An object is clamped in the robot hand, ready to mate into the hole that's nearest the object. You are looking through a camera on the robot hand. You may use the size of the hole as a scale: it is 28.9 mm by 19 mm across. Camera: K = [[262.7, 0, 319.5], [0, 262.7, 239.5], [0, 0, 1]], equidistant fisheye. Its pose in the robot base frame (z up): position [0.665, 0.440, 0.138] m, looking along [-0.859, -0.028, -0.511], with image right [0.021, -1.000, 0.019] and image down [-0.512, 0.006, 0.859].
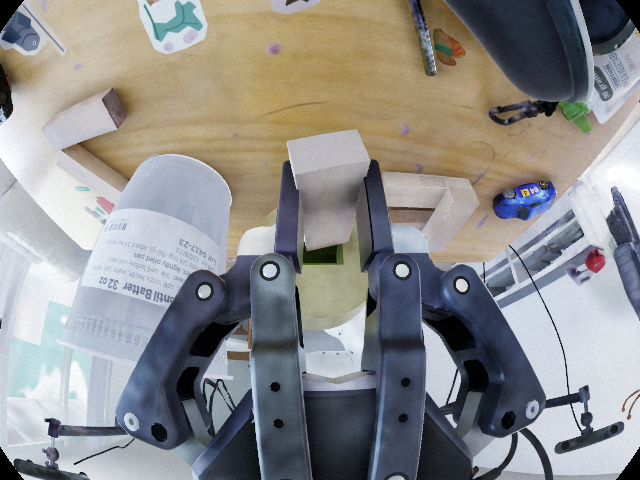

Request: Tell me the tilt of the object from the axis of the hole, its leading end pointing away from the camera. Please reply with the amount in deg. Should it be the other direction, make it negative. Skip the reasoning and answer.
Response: 11

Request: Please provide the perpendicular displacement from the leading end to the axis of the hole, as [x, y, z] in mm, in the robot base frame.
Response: [0.0, 4.1, -0.4]

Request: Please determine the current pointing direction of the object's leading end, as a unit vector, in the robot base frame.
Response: [-0.98, -0.03, -0.19]

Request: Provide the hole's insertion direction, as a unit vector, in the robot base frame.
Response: [-1.00, 0.00, 0.00]

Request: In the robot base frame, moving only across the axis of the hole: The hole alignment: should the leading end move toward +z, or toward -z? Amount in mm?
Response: 0 mm

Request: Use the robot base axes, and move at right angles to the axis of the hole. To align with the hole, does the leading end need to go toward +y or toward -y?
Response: +y

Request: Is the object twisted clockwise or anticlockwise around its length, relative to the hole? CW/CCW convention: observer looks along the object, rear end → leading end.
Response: anticlockwise

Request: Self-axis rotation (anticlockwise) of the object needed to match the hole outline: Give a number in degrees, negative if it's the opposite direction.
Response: -12

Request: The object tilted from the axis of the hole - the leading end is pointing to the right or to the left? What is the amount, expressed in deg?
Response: right, 1 deg

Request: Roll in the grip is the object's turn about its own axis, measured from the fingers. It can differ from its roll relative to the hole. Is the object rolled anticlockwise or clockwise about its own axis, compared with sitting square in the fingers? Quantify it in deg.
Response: anticlockwise, 13 deg

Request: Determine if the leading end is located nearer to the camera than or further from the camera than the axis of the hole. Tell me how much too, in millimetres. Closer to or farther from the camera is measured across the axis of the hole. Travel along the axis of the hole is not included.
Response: 0 mm

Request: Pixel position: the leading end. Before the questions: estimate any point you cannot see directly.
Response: (324, 235)

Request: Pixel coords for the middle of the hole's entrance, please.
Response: (317, 249)

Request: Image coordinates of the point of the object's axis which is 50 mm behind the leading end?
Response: (326, 190)

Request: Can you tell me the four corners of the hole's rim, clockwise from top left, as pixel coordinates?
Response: (294, 237), (339, 236), (340, 262), (294, 263)

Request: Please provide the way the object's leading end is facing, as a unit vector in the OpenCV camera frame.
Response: [0.00, 0.34, 0.94]

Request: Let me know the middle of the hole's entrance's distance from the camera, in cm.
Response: 16.6 cm

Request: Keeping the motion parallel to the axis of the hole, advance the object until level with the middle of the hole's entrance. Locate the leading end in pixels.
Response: (323, 250)

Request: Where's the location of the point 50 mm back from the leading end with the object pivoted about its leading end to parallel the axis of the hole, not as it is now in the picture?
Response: (329, 173)
